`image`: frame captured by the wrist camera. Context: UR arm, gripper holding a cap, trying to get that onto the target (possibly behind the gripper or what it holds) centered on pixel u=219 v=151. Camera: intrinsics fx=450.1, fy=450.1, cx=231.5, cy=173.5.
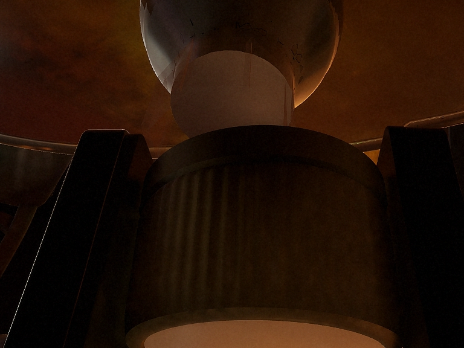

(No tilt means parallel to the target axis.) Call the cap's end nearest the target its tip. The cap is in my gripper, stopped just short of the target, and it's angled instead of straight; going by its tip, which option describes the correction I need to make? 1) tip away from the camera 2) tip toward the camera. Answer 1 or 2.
1
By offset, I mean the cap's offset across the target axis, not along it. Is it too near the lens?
Yes
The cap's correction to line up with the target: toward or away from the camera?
Away
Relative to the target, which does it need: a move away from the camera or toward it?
away
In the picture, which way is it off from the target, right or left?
right
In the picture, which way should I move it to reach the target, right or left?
left
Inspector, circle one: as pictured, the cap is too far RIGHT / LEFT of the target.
Right
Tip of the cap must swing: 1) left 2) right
2
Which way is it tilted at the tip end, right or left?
left
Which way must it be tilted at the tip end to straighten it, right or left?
right
